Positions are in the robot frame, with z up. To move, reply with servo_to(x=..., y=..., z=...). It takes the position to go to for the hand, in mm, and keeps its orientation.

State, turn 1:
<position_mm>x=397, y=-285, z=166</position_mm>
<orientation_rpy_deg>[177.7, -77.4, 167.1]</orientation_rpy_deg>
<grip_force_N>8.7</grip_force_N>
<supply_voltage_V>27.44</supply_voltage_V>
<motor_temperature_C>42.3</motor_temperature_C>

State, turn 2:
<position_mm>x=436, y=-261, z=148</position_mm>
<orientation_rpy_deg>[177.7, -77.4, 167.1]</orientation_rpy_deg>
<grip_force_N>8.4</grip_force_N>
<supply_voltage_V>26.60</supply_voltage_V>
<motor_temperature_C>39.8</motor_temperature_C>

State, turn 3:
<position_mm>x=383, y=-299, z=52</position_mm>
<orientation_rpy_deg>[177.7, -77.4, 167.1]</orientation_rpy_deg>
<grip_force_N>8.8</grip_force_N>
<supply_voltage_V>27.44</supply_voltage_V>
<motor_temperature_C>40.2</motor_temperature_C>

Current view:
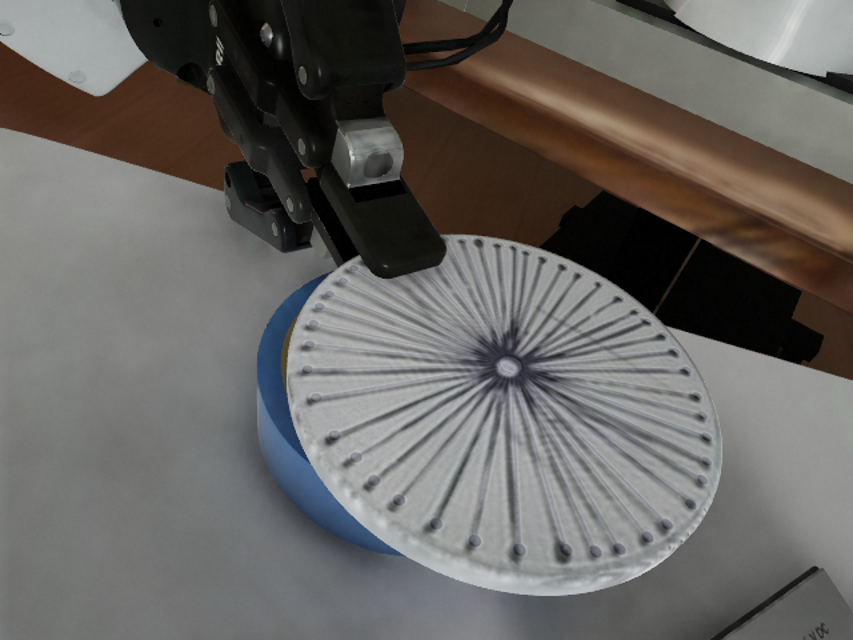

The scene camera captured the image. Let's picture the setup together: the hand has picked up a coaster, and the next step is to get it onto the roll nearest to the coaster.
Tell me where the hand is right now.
x=383, y=-299, z=52
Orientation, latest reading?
[177.7, -77.4, 167.1]
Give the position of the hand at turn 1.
x=397, y=-285, z=166
